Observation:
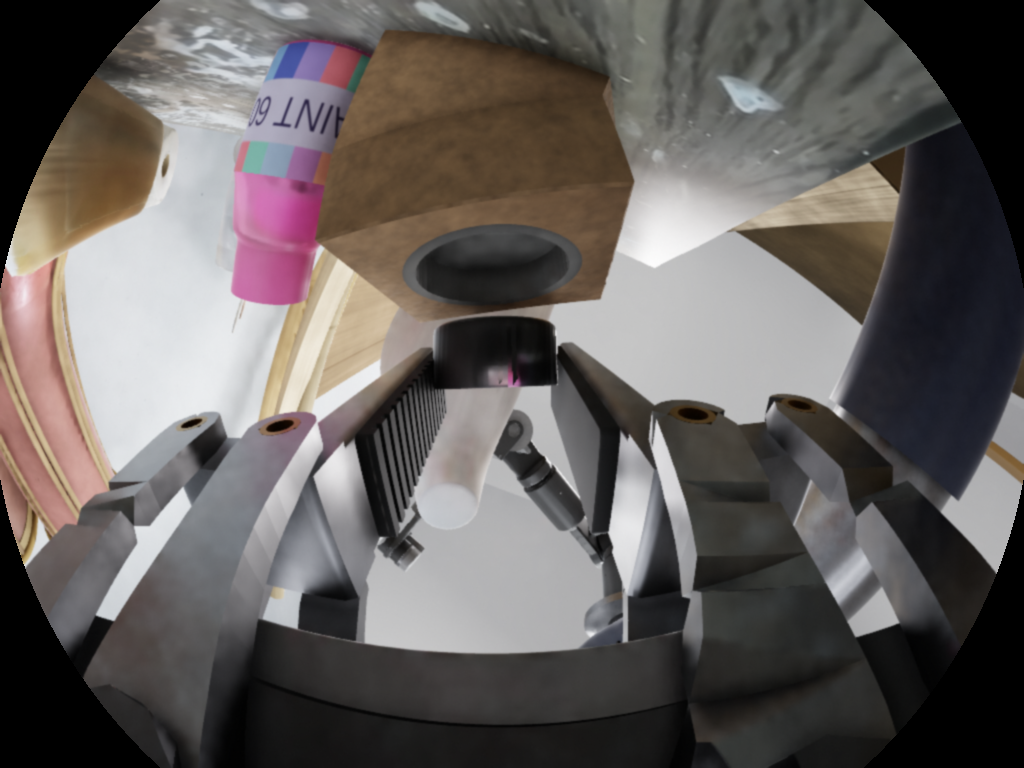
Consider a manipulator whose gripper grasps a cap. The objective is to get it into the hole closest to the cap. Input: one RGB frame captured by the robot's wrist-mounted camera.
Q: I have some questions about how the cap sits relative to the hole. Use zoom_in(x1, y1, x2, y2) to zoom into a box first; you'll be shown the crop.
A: zoom_in(290, 190, 570, 470)
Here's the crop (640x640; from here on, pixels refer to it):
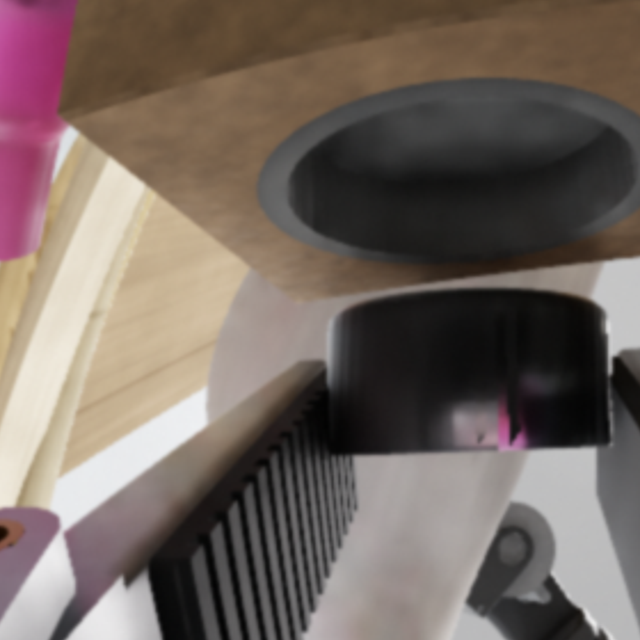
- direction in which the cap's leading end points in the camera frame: [-0.04, -1.00, 0.00]
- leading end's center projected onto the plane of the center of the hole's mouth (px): (463, 254)
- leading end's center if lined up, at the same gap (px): (469, 259)
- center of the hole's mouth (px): (463, 190)
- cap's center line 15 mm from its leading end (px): (471, 431)
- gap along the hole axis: 8 mm
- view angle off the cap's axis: 81°
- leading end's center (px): (467, 312)
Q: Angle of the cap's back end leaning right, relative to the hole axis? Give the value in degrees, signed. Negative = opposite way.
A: -3
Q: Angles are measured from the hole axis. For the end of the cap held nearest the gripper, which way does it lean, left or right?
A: left
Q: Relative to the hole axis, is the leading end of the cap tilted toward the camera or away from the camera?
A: toward
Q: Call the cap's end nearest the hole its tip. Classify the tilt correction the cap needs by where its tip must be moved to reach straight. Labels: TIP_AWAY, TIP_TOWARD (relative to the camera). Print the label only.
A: TIP_AWAY
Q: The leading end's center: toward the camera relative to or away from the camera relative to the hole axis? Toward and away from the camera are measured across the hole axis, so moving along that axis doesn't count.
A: away
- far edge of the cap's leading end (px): (470, 332)
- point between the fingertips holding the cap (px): (474, 432)
